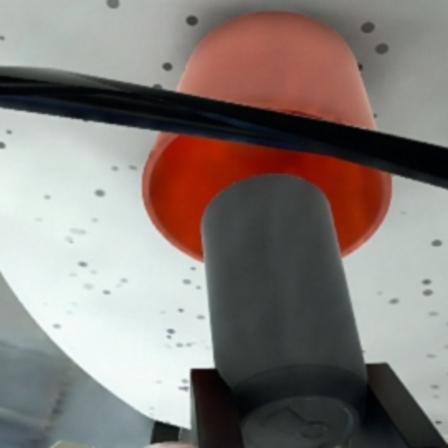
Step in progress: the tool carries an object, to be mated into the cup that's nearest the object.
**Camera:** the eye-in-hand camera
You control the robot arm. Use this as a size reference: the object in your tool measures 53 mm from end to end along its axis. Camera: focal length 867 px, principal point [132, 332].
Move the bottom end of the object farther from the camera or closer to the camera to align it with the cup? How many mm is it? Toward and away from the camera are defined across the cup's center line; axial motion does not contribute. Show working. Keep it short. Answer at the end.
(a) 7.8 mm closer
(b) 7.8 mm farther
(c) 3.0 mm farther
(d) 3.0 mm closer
Leading end at [264, 215], cup at [263, 199]
Gap along the axis ≈ 12.1 mm
Pushed straight in, it lands at [266, 175]
Its miss has a component of 24.2 px closer to the camera
Scale that way ≈ 3.1 px/mm
Offset = 24.2 / 3.1 = 7.8 mm
Answer: b
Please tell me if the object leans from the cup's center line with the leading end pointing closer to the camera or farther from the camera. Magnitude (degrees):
1° farther
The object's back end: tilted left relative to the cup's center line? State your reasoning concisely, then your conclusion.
Leading end at [264, 215]
50 mm back along its center line: [295, 412]
If it were straight, that would be at [253, 415]
The difference has a component of 42.1 px right
At about 5.51 px/mm, that's 42.1 / 5.51 = 7.6 mm
Its back end leans asin(7.6 / 50) = 9° that way, so its leading end points left
Answer: No
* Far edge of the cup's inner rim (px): [259, 272]
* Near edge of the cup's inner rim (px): [268, 108]
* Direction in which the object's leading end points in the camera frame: [-0.02, -0.80, 0.59]
